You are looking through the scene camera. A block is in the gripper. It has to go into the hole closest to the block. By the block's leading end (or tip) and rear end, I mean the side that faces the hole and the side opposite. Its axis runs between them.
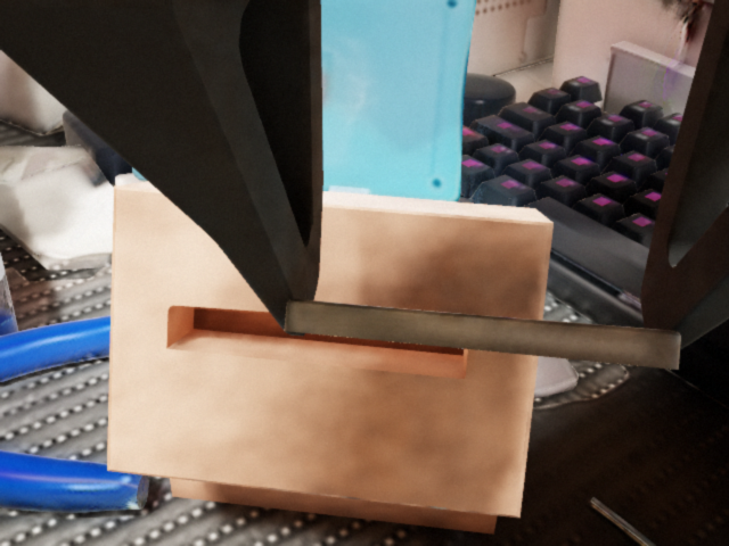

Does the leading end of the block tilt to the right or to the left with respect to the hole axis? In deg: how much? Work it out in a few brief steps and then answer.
Leading end at (471, 334)
30 mm back along its center line: (485, 332)
If it were straight, that would be at (478, 385)
The difference has a component of 6.1 px to the right
At about 7.36 px/mm, that's 6.1 / 7.36 = 0.8 mm
Its rear end leans asin(0.8 / 30) = 2° that way, so its leading end points to the left
=> Left, 2 degrees
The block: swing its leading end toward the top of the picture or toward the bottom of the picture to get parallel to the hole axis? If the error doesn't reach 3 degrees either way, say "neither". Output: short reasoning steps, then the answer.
Leading end at (471, 334)
30 mm back along its center line: (485, 332)
If it were straight, that would be at (478, 385)
The difference has a component of 52.0 px toward the top of the picture
At about 7.06 px/mm, that's 52.0 / 7.06 = 7.4 mm
Its rear end leans asin(7.4 / 30) = 14° that way, so its leading end points toward the bottom of the picture
=> Up
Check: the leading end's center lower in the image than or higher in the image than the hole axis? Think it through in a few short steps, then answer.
Leading end at (471, 334), hole at (315, 338)
Gap along the axis ≈ 19.6 mm
Pushed straight in, it lands at (468, 311)
Its miss has a component of 30.2 px toward the top of the picture
Scale that way ≈ 4.9 px/mm
Offset = 30.2 / 4.9 = 6.2 mm
=> Higher
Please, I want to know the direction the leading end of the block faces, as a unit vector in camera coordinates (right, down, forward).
[0.07, 0.09, 0.99]
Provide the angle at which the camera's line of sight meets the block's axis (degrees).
4 degrees
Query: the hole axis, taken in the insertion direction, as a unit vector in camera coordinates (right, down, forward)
[0.10, -0.16, 0.98]
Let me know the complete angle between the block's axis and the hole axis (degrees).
14 degrees
